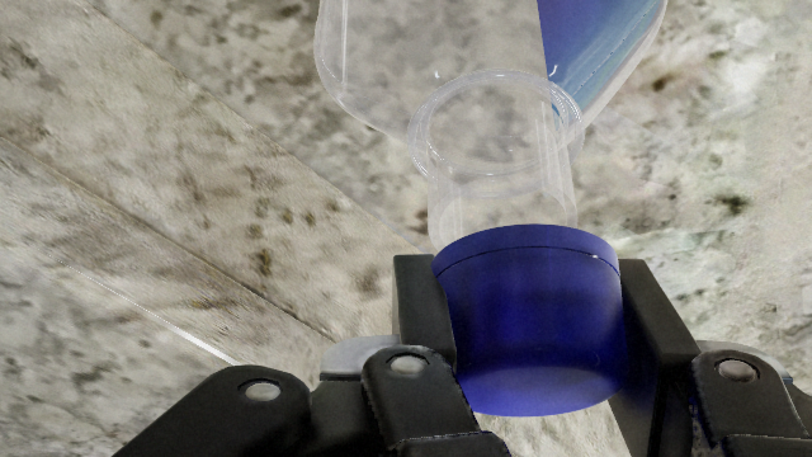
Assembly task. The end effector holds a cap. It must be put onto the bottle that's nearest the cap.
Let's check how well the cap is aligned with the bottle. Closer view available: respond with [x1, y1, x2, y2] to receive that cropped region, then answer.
[310, 67, 700, 457]
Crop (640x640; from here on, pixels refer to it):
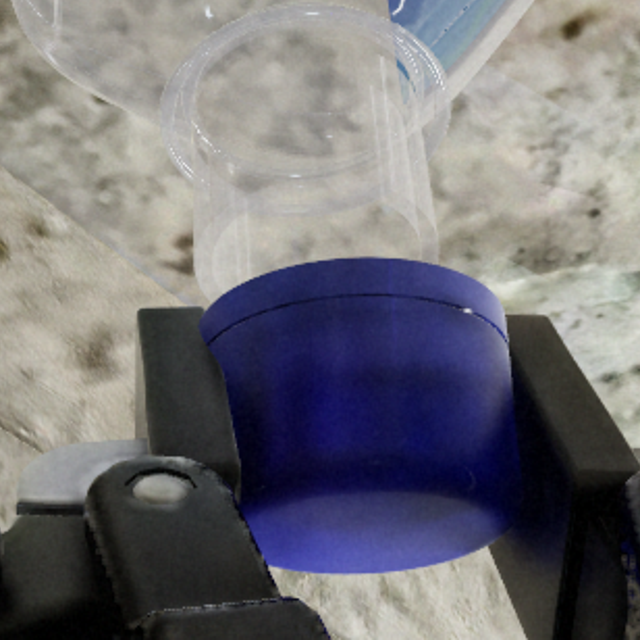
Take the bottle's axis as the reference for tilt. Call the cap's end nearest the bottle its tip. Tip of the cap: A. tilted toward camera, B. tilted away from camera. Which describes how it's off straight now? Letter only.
A
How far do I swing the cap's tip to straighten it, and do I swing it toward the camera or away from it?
12°, away from the camera
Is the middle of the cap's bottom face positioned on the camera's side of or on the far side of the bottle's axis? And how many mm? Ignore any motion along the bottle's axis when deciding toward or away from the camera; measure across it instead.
3.7 mm to the far side
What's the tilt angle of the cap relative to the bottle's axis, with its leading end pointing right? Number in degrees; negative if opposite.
1
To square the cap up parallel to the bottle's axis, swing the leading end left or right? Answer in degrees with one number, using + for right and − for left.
-1
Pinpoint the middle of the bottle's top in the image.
x=316, y=261
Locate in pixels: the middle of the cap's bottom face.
x=349, y=327
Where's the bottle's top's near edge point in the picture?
x=307, y=177
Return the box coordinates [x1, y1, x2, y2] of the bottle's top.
[195, 178, 438, 336]
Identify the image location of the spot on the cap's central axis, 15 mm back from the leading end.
x=359, y=466
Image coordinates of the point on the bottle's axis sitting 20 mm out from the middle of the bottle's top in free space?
x=329, y=422
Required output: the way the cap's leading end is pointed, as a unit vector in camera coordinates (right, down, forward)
[-0.01, -0.88, 0.47]
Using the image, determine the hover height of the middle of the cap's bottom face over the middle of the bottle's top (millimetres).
6.1
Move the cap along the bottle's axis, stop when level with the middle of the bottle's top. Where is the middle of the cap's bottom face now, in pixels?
x=344, y=281
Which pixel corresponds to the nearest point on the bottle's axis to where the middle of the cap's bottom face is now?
x=319, y=308
